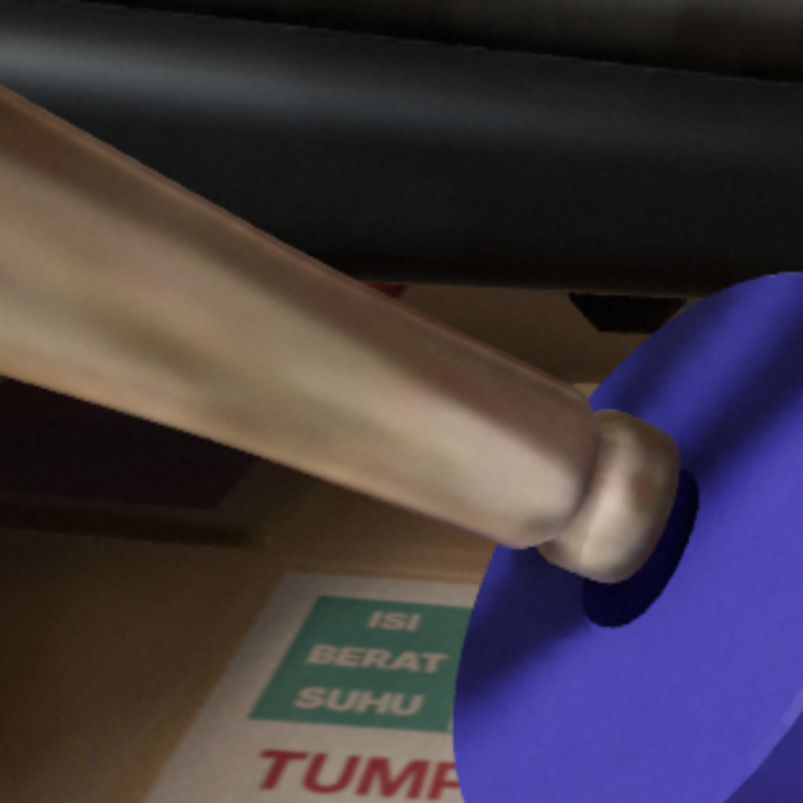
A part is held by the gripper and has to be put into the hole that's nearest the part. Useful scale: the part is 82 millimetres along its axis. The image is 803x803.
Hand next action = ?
Swing the part's rear end 6.5° up in the image and 4.8° farther from the camera, pivoting on its leading end. Shift the part 2.8 mm down in the image. Then push it straight in.
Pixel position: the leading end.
(631, 506)
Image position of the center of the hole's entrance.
(638, 545)
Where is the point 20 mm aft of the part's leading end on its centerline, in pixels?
(432, 421)
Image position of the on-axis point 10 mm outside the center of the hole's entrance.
(551, 496)
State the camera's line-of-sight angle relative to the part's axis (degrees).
56.9
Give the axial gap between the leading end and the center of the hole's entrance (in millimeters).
3.0
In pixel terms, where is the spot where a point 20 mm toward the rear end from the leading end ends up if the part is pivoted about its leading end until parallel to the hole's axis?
(439, 392)
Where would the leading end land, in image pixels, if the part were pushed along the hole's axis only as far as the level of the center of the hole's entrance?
(655, 521)
